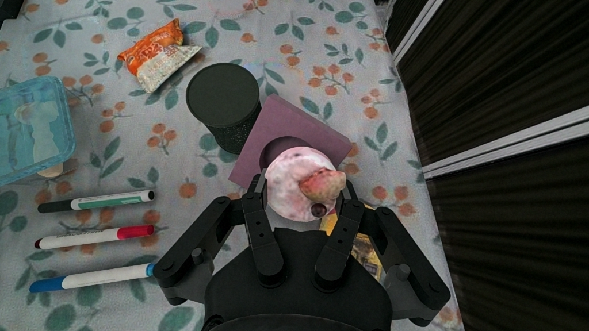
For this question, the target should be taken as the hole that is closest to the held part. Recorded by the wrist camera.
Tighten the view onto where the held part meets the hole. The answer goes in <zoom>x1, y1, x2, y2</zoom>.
<zoom>230, 80, 390, 240</zoom>
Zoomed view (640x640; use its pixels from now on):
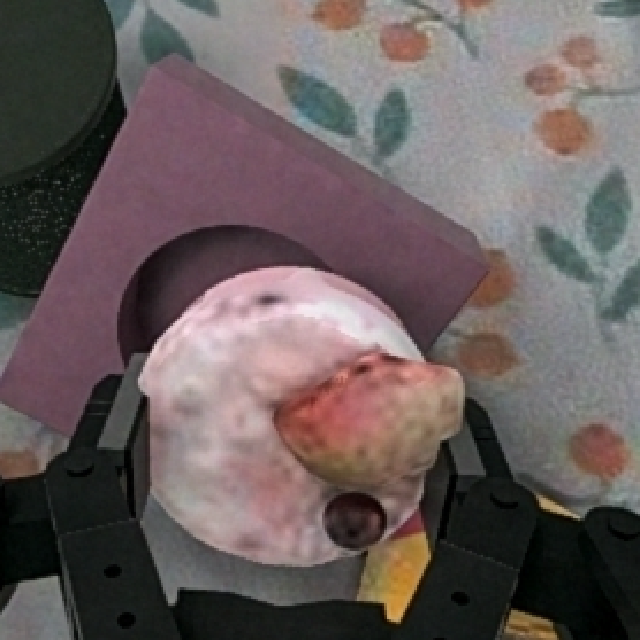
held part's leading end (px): (290, 384)
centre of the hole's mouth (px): (236, 341)
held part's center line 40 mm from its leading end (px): (278, 487)
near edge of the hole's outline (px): (256, 227)
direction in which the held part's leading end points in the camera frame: [0.09, -0.46, 0.88]
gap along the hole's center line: 34.8 mm
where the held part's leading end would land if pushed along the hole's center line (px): (297, 324)
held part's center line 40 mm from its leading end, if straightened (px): (279, 483)
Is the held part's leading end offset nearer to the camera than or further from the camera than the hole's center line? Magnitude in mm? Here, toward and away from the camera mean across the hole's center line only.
nearer, 8.9 mm
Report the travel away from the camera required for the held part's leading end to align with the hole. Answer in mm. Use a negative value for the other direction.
8.9
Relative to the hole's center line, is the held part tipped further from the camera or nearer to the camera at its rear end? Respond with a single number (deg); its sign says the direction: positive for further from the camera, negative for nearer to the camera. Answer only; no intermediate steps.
1
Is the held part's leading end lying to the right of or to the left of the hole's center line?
right
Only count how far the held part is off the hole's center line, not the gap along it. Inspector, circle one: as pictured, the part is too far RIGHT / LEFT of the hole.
Right
